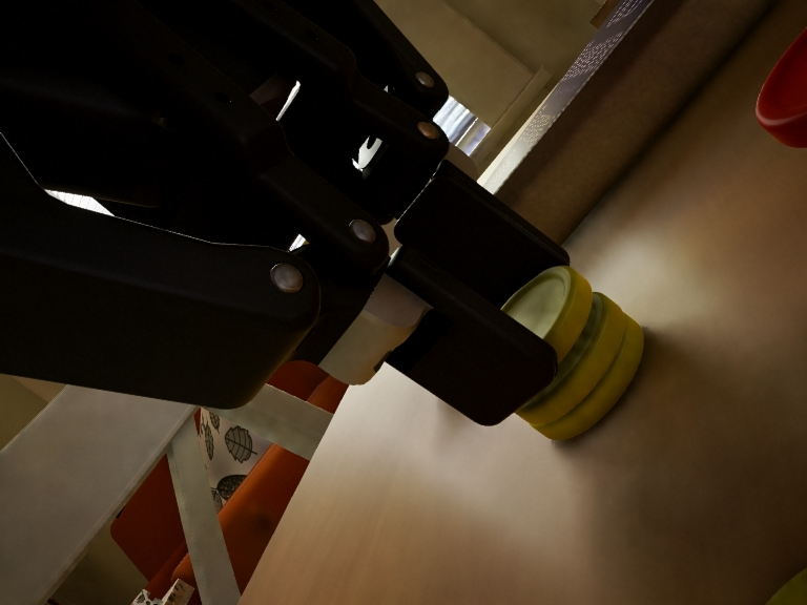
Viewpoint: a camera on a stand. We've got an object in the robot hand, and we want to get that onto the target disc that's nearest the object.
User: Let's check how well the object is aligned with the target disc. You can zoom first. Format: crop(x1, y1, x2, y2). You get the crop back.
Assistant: crop(470, 240, 730, 500)
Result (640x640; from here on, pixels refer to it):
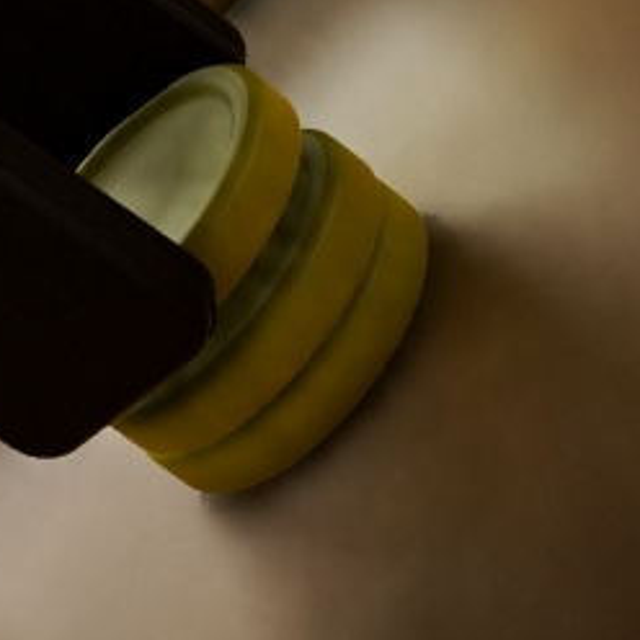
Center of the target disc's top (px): (202, 269)
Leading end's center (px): (170, 242)
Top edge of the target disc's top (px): (316, 123)
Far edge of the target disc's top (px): (155, 234)
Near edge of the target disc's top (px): (262, 314)
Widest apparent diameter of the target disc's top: 365 px
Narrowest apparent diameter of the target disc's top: 132 px
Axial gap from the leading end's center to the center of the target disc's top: 4 mm
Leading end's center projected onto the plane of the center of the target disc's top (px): (202, 266)
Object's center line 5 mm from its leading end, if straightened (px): (125, 209)

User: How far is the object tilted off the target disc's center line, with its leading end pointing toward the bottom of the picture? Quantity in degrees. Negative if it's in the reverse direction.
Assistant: 1

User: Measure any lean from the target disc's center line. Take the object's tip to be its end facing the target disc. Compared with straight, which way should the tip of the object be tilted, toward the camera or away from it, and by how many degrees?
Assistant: Toward the camera, 5°
